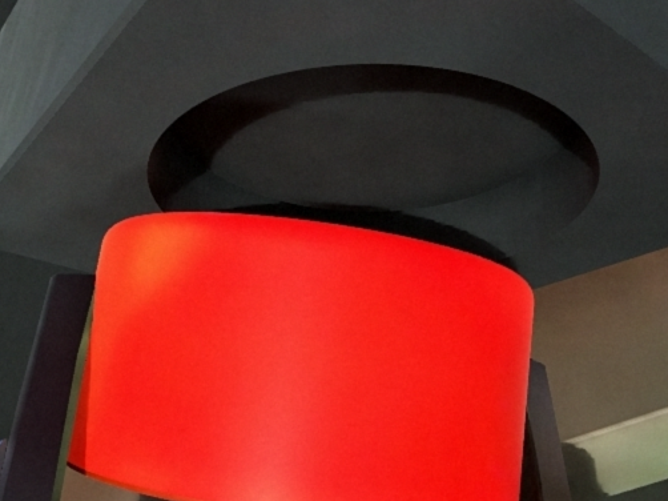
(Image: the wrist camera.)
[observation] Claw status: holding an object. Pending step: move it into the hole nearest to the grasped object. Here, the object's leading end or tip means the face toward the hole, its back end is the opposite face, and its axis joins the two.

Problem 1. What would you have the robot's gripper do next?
Swing the object's back end 7 deg to the right and 14 deg toward the viewer, pivoting on its leading end. Move the object 7.7 mm to the right and 4.2 mm toward the viewer. Then push it straight in.
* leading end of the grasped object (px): [320, 260]
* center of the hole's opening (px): [369, 200]
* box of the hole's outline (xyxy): [147, 64, 599, 278]
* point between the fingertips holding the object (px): [302, 314]
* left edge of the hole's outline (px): [152, 196]
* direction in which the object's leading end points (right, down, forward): [0.14, -0.99, 0.08]
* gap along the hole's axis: 8.9 mm
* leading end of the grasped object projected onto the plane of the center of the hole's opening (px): [322, 211]
